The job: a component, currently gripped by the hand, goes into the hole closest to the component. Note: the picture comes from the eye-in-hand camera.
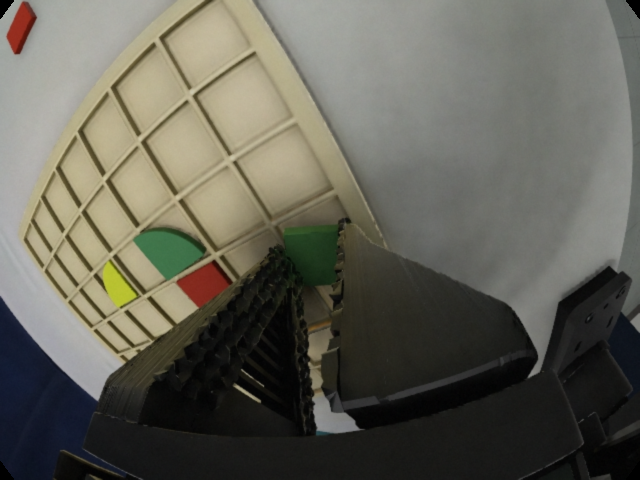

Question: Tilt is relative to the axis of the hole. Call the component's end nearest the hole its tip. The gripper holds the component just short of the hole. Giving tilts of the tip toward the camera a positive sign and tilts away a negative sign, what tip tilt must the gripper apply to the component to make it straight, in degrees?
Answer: -5°
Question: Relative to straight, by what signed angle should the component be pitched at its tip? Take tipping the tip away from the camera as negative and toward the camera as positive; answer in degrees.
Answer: -5°
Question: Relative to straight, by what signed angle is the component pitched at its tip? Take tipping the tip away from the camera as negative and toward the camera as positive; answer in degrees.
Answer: +5°
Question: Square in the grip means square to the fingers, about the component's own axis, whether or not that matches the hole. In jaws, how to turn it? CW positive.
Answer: -18°
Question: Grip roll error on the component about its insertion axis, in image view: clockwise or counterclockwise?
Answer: clockwise
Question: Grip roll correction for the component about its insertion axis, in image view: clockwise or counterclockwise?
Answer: counterclockwise
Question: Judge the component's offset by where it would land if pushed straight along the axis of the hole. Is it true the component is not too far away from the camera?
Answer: No
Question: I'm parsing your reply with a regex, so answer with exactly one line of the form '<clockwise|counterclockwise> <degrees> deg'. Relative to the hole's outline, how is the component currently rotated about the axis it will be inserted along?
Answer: clockwise 24 deg
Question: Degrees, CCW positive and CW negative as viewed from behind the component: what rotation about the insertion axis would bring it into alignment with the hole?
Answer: 24°
